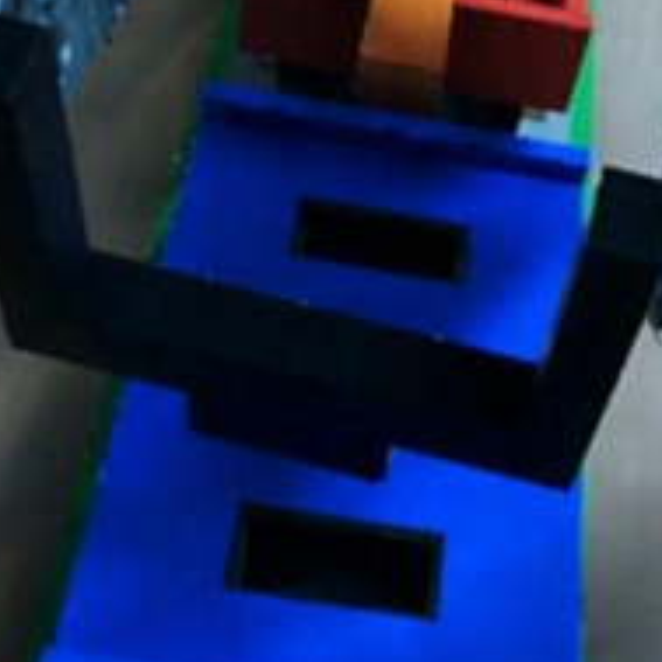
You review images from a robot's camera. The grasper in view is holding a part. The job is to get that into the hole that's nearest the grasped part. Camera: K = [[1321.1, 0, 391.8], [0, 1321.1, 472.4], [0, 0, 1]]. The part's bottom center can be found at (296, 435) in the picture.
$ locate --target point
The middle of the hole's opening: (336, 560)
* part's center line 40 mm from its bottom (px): (309, 160)
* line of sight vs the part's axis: 31 deg
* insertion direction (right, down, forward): [-0.14, 0.59, 0.80]
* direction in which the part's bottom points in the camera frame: [-0.09, 0.48, 0.87]
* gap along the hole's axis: 19.7 mm
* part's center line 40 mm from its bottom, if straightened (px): (341, 114)
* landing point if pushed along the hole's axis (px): (281, 542)
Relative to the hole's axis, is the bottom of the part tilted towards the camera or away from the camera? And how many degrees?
away, 8 deg
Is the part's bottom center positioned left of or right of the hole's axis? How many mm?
left, 6.4 mm
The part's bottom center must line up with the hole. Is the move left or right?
right
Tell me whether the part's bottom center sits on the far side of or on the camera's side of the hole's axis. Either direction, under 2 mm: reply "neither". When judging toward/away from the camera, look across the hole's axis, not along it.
neither
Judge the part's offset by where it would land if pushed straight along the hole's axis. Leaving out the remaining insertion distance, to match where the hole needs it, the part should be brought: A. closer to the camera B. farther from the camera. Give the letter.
A
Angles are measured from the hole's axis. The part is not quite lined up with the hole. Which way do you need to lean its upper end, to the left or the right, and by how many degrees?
To the right, 2°
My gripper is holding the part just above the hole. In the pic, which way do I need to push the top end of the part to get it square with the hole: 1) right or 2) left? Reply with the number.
1
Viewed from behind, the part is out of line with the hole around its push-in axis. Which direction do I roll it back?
Counterclockwise
